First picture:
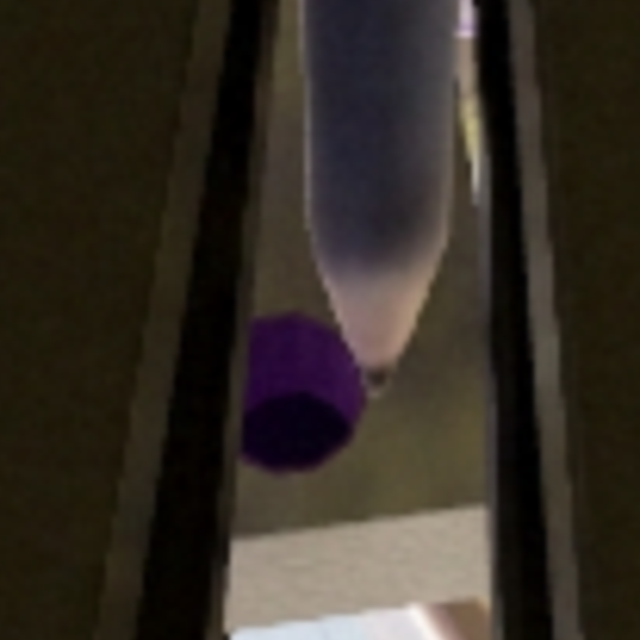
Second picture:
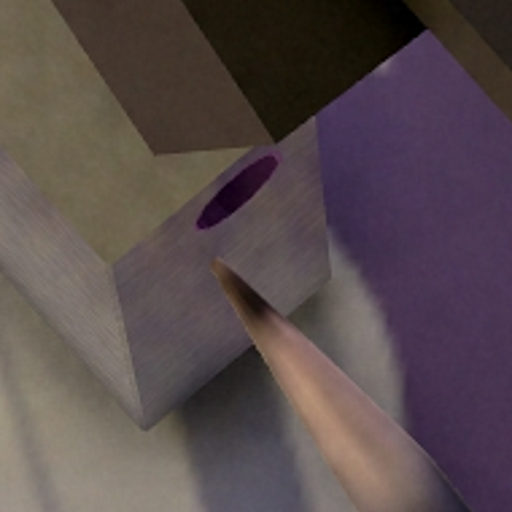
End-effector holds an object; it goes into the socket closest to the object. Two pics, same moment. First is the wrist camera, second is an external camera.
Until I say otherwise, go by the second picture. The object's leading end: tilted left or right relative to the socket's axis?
Right

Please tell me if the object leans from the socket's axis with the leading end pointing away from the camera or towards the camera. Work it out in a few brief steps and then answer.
If it were straight, the object would be seen about 76° from end-on
It's seen about 87° from end-on
Its back end leans 87 - 76 = 11° away from the camera, so its leading end points towards the camera
Answer: Towards

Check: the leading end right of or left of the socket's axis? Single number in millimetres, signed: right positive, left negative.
-5.0

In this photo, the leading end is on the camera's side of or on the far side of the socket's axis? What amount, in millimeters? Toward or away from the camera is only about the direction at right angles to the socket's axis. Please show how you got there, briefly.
Leading end at x=213, y=260, socket at x=237, y=191
Gap along the axis ≈ 3.2 mm
Pushed straight in, it lands at x=186, y=230
Its miss has a component of 5.6 px towards the camera
Scale that way ≈ 3.13 px/mm
Offset = 5.6 / 3.13 = 1.8 mm
Answer: Camera's side, 1.8 mm
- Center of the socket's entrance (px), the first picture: x=284, y=392
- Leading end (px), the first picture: x=377, y=387
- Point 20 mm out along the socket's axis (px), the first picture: x=275, y=325
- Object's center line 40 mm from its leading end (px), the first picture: x=378, y=70
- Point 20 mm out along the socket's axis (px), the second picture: x=405, y=376
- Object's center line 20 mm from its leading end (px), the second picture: x=374, y=460
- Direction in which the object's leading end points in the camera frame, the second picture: [-0.63, -0.78, 0.05]
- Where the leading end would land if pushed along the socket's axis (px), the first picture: x=377, y=397

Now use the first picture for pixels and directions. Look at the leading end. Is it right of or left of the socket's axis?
Right

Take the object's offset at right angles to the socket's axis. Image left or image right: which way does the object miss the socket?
Image right
